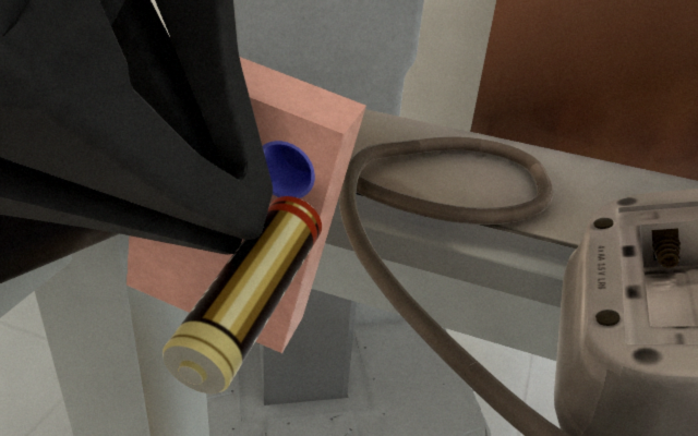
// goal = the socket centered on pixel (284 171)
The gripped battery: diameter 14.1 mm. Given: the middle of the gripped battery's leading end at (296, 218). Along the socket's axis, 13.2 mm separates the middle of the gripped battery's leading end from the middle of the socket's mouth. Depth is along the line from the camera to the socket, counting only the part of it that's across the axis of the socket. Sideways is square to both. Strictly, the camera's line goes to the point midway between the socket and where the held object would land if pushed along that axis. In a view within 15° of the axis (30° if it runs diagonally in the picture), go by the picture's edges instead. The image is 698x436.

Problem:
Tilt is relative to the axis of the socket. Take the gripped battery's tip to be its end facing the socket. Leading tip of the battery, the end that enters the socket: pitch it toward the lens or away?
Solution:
Away

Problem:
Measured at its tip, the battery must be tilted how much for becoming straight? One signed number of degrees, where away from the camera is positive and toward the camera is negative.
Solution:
+6°

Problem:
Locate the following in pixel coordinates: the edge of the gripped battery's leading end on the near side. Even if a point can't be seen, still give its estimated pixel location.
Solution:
(310, 201)

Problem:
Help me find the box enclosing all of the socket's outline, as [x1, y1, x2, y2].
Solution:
[257, 144, 311, 196]

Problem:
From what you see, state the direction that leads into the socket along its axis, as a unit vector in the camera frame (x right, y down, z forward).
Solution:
[0.30, -0.50, 0.81]

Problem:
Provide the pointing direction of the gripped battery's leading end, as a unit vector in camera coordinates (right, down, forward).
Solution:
[0.33, -0.59, 0.74]

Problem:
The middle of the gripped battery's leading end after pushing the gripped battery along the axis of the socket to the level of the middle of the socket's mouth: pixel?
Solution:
(315, 192)

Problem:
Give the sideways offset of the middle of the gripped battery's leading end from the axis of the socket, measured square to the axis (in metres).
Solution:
0.0099 m
